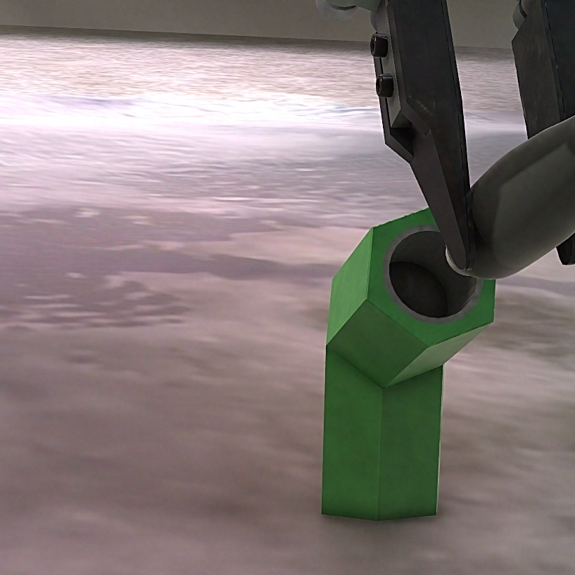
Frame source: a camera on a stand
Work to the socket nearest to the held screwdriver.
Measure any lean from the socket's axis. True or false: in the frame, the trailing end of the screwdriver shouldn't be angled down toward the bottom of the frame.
True
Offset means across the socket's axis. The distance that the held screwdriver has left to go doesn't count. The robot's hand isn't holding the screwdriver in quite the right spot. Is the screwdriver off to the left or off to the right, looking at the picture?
It's off to the right.
